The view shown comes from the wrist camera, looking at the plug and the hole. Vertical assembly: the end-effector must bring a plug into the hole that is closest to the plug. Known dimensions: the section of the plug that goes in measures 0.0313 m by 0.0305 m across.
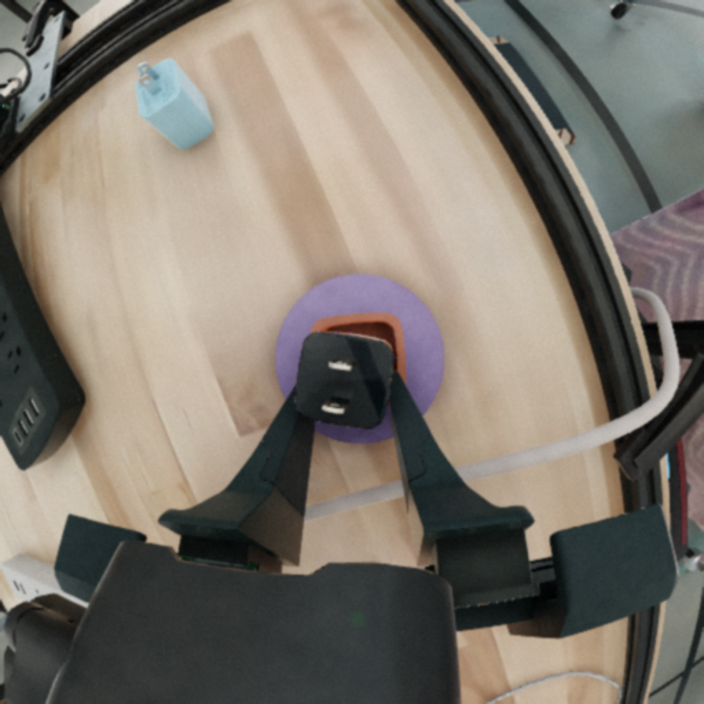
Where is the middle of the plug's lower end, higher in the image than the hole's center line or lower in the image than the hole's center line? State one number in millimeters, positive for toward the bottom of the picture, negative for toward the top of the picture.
+4.0

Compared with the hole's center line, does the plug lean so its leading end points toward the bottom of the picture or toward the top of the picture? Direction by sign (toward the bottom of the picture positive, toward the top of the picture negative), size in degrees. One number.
-1

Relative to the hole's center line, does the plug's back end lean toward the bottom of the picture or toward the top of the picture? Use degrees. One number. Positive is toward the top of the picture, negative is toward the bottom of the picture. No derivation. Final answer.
-1

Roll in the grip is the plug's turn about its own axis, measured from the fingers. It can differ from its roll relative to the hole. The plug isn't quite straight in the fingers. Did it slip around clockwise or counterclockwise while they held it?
It slipped around clockwise, 14 degrees.

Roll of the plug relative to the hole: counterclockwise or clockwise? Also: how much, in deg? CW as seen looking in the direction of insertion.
14° clockwise

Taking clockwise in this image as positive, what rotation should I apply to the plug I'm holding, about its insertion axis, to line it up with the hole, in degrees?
-14°

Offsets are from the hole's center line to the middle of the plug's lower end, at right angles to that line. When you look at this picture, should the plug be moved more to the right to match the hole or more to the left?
right

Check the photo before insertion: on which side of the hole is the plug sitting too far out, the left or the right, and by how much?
The left, 1.5 mm

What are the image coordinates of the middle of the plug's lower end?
[353, 369]

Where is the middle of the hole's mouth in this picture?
[358, 360]

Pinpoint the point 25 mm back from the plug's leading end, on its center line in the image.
[347, 376]

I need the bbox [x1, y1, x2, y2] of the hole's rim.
[316, 318, 400, 400]

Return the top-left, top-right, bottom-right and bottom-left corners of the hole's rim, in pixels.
[316, 324], [394, 318], [400, 395], [322, 400]

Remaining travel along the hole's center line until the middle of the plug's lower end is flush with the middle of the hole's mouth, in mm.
Hard to tell from nearly end-on: roughly 0 to 13 mm. A side view would settle it.

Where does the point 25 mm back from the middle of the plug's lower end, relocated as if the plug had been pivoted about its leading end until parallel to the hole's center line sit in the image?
[347, 375]

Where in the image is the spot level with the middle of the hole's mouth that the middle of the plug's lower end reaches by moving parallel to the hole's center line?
[354, 369]
